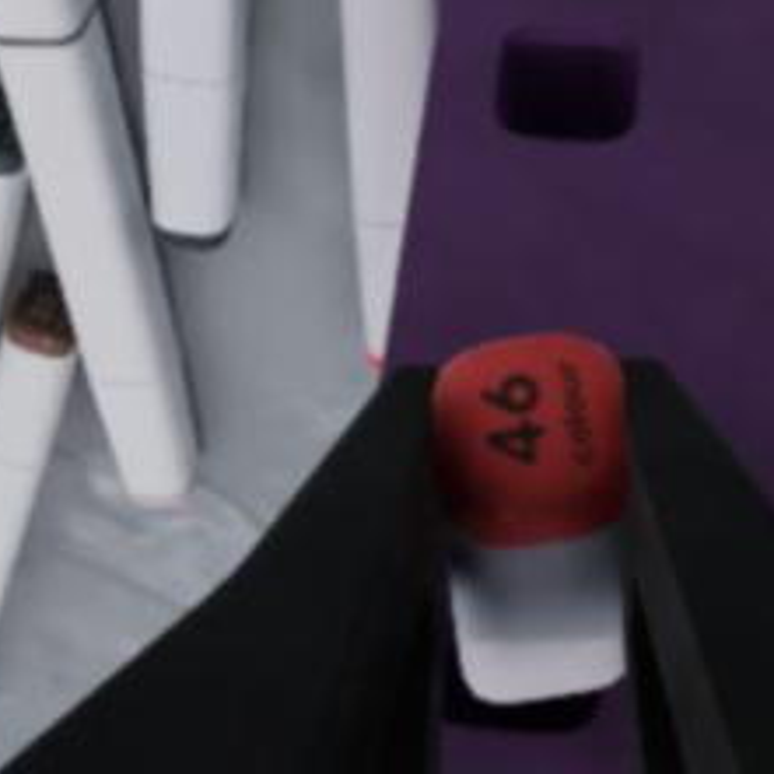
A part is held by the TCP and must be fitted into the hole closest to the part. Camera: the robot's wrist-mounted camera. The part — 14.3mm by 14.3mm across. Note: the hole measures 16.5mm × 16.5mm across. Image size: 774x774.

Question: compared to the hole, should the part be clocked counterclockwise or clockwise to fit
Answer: clockwise

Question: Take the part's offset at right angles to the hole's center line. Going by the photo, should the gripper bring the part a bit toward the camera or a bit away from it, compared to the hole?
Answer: A bit away from the camera, 2.5 mm.

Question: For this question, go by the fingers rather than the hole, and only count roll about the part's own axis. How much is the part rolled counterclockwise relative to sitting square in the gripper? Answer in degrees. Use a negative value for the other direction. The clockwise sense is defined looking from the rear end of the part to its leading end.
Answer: +7

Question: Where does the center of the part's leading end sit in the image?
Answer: (540, 610)

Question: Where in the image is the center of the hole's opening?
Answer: (515, 636)

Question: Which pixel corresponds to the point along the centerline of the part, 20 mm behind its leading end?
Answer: (536, 519)

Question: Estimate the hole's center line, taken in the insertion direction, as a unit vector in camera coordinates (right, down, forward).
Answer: [-0.01, 0.61, 0.79]

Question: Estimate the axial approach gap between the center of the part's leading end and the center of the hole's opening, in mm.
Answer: 14.1 mm

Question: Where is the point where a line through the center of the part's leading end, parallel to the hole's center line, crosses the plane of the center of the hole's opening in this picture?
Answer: (540, 663)

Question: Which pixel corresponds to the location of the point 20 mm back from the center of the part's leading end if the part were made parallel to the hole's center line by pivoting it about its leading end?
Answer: (539, 516)

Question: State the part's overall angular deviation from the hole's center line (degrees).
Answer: 1°
